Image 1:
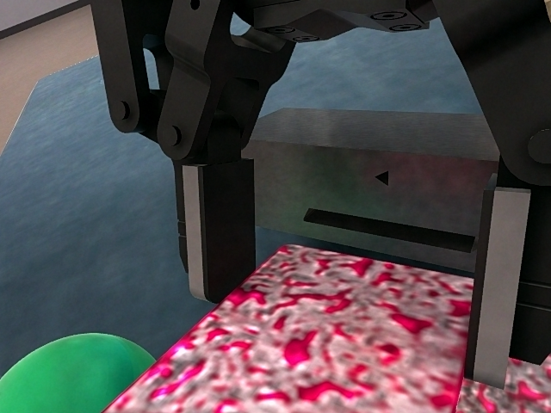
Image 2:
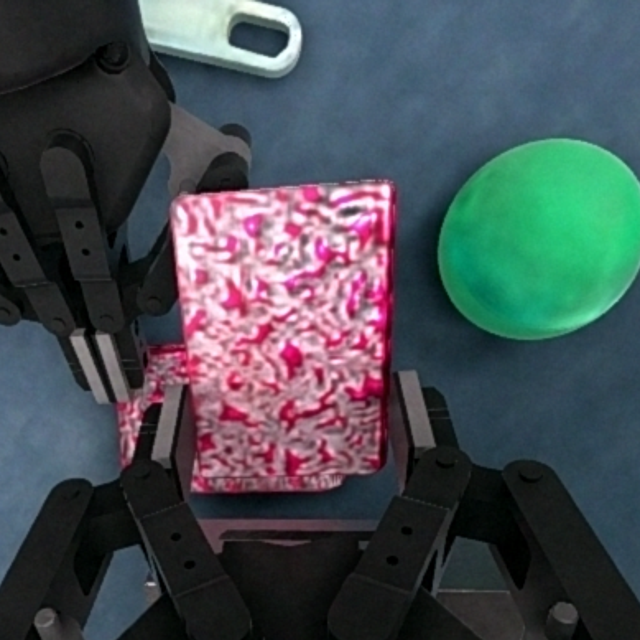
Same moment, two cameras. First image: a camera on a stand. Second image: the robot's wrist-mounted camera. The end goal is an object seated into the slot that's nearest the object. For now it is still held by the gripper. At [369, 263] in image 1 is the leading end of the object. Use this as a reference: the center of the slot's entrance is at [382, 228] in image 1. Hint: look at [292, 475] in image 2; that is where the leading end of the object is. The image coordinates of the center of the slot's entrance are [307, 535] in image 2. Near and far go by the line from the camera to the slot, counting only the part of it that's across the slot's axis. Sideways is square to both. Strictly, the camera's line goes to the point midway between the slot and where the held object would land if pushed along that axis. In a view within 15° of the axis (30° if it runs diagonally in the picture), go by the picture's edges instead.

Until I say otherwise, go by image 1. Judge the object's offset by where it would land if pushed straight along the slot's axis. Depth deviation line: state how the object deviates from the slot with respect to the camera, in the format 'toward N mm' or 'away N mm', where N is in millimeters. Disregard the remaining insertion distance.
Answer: toward 3.7 mm
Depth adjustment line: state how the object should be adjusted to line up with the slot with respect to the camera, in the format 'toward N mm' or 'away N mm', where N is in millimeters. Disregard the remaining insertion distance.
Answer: away 3.7 mm
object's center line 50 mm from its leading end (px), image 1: [285, 387]
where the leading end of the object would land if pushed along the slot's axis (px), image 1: [394, 225]
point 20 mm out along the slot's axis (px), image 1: [361, 256]
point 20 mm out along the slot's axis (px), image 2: [306, 486]
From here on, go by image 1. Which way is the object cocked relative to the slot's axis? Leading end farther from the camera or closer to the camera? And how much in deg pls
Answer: farther, 1°
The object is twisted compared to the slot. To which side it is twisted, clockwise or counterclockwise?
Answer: Counterclockwise
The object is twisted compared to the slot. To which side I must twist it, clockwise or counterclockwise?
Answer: Clockwise
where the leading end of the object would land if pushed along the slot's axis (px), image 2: [294, 538]
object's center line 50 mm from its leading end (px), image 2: [287, 329]
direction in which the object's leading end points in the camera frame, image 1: [0.52, -0.39, 0.76]
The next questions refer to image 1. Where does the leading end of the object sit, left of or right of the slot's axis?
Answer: right
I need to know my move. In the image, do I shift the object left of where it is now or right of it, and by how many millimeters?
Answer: Left of it, 2.9 mm
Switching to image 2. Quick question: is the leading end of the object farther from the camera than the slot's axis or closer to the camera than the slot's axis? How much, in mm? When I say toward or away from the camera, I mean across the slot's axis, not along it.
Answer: closer, 1.7 mm
